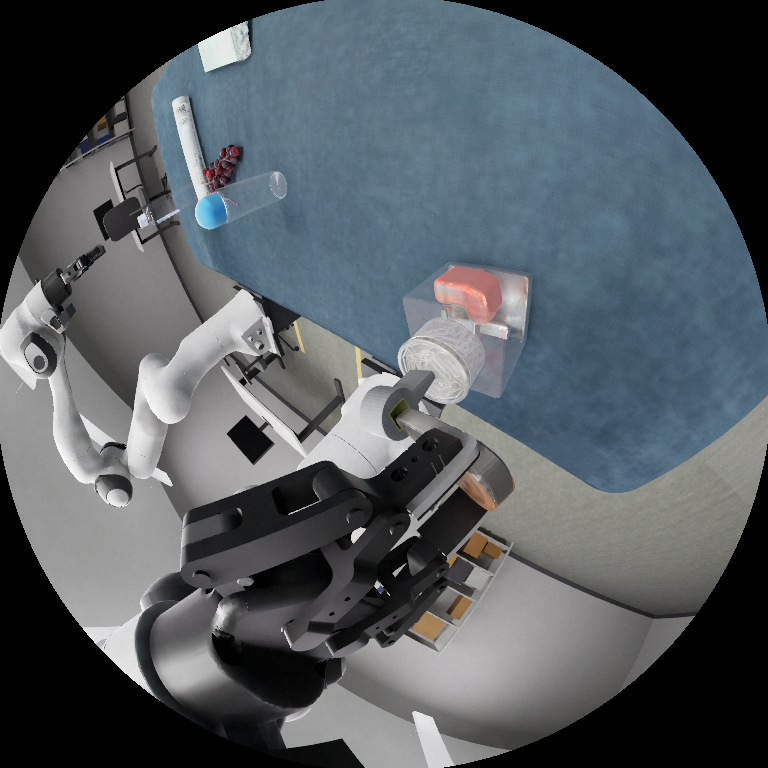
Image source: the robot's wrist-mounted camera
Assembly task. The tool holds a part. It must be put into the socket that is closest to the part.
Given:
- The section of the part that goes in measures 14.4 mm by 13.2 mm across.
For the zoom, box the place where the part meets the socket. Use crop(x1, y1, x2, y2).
crop(370, 350, 470, 450)
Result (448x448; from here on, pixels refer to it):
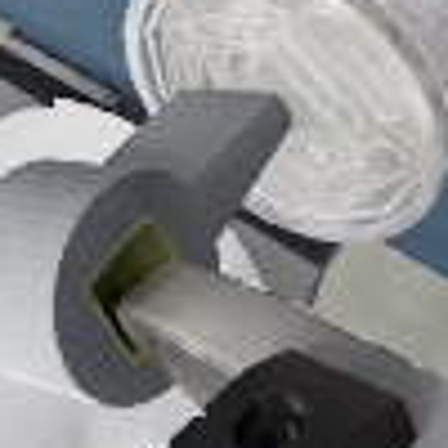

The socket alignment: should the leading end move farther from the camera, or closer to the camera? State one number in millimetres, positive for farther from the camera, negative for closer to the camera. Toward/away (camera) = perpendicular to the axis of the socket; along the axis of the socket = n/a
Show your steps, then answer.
Leading end at [148, 290], socket at [142, 290]
Gap along the axis ≈ 3.4 mm
Pushed straight in, it lands at [131, 287]
Its miss has a component of 11.2 px closer to the camera
Scale that way ≈ 4.69 px/mm
Offset = 11.2 / 4.69 = 2.4 mm
Answer: 2.4

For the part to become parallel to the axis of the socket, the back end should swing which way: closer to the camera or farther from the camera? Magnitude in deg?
12° farther

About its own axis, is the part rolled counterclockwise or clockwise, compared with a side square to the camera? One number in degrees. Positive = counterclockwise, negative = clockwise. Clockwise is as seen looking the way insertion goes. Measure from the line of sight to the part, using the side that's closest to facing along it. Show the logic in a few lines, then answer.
Across its leading end, its midline runs from [113, 317] to [183, 264]
Square to the camera, that would run from [121, 325] to [176, 255]
So it's rolled about 18° clockwise
Answer: -18

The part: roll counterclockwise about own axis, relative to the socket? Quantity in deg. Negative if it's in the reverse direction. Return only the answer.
0

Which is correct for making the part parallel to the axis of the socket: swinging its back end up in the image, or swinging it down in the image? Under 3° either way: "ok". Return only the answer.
up

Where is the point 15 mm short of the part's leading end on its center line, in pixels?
[203, 333]

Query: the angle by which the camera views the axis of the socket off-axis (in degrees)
47

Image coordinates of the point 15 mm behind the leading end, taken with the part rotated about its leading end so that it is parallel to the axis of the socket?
[229, 307]

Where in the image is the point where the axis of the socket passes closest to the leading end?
[159, 294]

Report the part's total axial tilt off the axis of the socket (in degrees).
20
